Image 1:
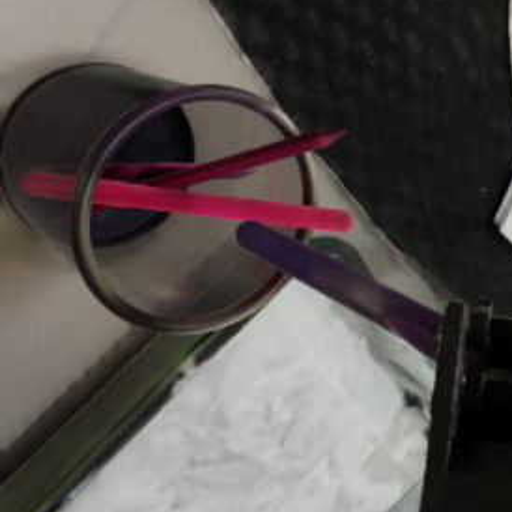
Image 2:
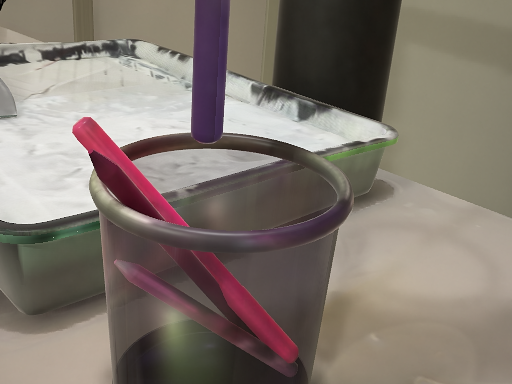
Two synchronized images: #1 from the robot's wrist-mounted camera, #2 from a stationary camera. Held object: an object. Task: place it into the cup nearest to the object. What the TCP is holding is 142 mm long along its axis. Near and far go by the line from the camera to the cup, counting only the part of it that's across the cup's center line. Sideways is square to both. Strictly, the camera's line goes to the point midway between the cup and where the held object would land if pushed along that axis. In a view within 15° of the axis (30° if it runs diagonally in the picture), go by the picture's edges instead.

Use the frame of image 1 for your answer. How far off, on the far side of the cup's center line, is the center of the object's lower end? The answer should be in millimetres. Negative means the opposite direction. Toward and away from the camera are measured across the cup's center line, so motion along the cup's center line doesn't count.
+8
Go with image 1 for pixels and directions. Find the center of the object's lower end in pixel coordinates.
(245, 232)
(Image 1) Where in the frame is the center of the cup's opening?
(213, 215)
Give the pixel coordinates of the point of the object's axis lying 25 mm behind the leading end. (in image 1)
(284, 253)
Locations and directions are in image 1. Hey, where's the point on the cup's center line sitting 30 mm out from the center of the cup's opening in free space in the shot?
(258, 239)
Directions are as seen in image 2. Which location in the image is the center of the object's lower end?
(206, 140)
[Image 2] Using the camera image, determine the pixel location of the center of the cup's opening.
(224, 173)
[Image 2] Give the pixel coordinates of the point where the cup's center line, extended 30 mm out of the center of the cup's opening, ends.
(228, 91)
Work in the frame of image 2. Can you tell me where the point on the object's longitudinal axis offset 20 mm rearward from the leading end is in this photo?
(209, 84)
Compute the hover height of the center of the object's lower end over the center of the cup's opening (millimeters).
11
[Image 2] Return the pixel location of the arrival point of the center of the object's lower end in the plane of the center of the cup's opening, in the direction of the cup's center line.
(205, 168)
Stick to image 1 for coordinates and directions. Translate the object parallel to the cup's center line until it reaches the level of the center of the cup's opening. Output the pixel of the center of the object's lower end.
(230, 223)
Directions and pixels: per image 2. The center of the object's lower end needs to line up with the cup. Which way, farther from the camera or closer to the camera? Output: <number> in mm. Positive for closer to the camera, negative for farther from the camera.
+4
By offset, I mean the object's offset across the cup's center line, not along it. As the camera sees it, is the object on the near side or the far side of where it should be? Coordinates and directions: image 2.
the far side
